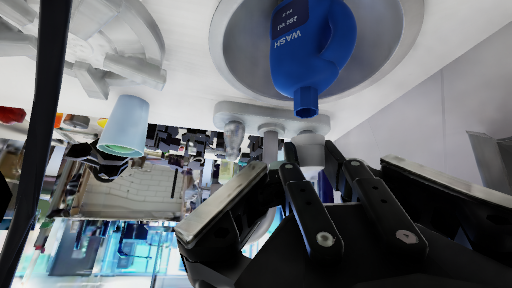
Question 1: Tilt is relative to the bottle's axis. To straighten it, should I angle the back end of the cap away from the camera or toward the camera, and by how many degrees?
Toward the camera, 5 degrees
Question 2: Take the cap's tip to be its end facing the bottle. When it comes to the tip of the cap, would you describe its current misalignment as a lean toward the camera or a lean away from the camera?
Toward
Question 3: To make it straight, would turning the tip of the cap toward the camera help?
No
